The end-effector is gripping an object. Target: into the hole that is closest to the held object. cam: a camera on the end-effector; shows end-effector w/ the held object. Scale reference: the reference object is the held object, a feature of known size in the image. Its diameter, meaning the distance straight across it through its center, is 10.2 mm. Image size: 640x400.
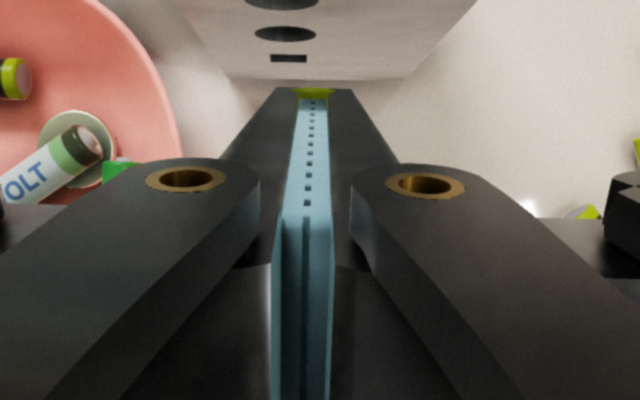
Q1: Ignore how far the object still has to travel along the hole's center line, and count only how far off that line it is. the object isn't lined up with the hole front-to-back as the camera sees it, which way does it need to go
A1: back, away from the camera
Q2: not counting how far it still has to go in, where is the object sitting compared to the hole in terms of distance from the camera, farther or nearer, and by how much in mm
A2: nearer, 4.0 mm
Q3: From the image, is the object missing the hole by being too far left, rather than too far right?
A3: No
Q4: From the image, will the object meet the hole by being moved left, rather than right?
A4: Yes
